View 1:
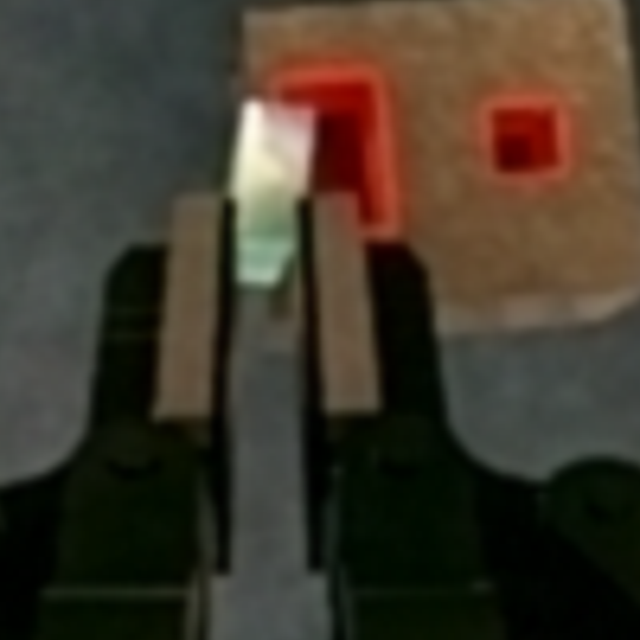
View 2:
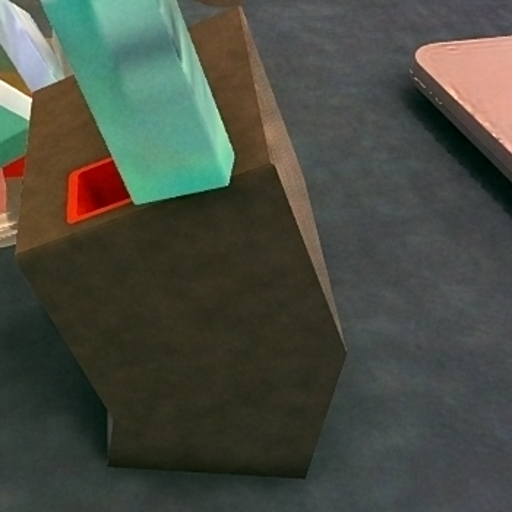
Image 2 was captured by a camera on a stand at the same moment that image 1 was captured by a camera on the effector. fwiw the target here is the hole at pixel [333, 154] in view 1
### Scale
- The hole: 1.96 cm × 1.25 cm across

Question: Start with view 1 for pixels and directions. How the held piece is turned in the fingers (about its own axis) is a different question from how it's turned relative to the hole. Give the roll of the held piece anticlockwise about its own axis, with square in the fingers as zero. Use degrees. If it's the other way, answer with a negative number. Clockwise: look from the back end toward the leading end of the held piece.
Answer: -7
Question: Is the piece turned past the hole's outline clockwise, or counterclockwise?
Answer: clockwise
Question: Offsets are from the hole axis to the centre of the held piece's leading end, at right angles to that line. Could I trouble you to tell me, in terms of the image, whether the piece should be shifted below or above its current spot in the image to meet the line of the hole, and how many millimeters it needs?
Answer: Above, 10.1 mm
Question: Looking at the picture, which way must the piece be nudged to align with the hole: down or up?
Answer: Up
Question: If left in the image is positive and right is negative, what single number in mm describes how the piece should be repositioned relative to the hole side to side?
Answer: -10.8 mm
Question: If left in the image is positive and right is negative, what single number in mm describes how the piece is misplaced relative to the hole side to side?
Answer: +10.8 mm
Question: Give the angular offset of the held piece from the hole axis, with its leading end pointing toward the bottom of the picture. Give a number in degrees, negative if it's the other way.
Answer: -1
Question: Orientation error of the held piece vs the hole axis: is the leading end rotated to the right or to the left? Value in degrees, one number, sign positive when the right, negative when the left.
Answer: -1
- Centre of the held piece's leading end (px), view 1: [252, 225]
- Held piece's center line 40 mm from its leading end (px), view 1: [272, 173]
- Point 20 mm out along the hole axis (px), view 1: [346, 122]
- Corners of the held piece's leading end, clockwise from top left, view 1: [230, 167], [287, 174], [274, 284], [217, 277]
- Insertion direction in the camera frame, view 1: [-0.07, 0.15, 0.99]
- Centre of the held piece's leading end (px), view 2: [184, 181]
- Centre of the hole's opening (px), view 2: [133, 173]
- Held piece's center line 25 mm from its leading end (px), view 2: [122, 32]
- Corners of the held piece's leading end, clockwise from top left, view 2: [143, 176], [236, 155], [229, 187], [134, 206]
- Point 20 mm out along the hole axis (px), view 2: [82, 69]
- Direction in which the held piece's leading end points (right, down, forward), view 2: [0.43, 0.69, 0.58]
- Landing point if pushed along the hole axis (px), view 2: [191, 196]
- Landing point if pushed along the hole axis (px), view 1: [251, 229]
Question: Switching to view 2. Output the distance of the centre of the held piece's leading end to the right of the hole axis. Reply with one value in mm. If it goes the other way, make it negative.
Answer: 6.4
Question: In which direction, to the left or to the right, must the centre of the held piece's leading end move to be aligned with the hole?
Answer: Left
